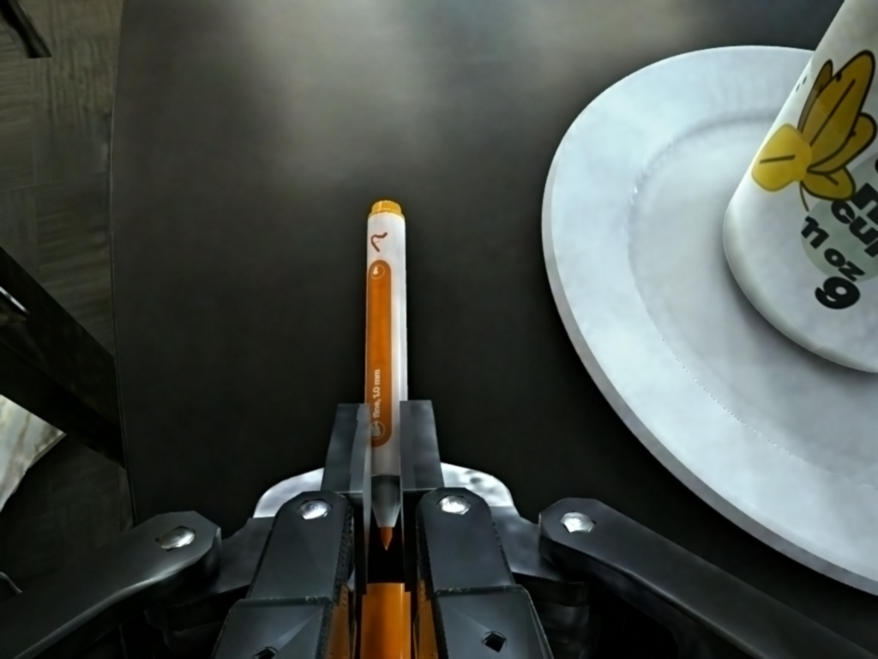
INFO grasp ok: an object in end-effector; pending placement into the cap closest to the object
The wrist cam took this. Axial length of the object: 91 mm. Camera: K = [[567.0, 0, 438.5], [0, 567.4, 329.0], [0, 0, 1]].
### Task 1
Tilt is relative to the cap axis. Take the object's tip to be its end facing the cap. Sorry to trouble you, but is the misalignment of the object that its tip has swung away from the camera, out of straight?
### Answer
Yes
